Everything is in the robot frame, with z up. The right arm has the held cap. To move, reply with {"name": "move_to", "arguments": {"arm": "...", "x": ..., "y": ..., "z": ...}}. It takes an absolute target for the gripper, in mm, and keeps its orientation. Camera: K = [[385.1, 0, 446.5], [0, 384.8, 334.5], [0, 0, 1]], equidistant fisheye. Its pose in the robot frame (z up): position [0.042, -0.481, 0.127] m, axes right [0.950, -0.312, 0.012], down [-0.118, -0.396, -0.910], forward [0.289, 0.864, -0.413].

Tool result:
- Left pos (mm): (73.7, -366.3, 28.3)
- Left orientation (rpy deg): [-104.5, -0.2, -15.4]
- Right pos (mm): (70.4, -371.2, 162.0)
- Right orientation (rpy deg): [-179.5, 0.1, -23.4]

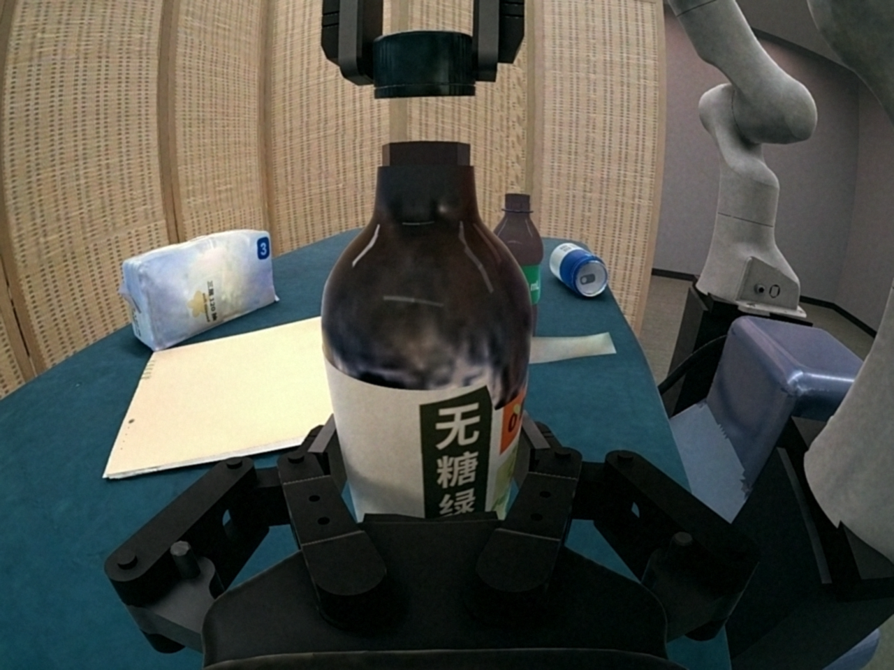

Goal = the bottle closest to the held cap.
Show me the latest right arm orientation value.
[-179.5, 0.1, -23.4]
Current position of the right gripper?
(70.4, -371.2, 162.0)
